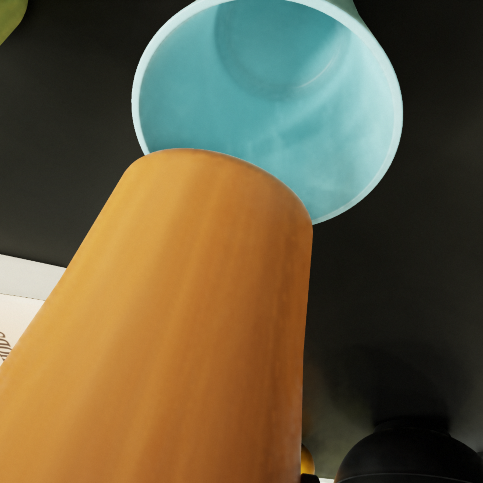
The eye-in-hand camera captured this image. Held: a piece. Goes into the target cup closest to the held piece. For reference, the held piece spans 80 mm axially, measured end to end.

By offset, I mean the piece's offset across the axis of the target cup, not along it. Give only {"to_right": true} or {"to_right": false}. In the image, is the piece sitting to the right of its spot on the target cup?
{"to_right": false}

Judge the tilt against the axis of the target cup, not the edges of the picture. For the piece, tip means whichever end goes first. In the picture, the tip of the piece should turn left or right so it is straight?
left

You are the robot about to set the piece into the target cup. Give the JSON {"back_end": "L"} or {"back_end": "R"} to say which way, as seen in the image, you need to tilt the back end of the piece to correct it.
{"back_end": "R"}

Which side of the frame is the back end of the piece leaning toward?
Left

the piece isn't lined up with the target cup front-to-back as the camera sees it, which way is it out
back, away from the camera

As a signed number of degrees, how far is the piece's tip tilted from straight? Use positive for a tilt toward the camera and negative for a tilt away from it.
+16°

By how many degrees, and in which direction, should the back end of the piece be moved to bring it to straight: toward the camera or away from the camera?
16°, toward the camera
